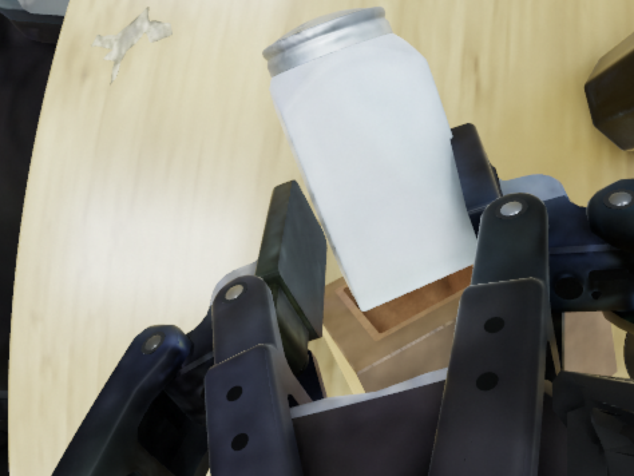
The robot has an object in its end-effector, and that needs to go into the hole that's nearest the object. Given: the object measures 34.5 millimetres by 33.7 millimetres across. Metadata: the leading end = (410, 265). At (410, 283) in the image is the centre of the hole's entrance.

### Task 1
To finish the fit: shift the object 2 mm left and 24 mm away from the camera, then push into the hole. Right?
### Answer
No. Swing the object's tail end 7° towards the camera, pivoting on its leading end. Turn it 7° counterclockwise, as seen from its tail end. Then make that move, and slide it straight in.
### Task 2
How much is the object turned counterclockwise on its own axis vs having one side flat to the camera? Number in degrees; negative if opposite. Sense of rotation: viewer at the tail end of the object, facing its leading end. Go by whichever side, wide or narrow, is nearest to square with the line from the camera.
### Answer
9
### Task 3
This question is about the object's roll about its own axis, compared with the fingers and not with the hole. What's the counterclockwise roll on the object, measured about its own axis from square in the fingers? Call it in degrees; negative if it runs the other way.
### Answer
18
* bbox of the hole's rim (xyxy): [342, 241, 486, 334]
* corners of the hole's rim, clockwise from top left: (342, 289), (434, 241), (486, 276), (380, 334)
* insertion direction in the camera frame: [0.32, 0.82, 0.47]
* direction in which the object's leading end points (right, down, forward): [0.33, 0.87, 0.36]
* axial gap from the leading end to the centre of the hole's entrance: 18 mm
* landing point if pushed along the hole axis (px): (430, 319)
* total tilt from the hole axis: 7°
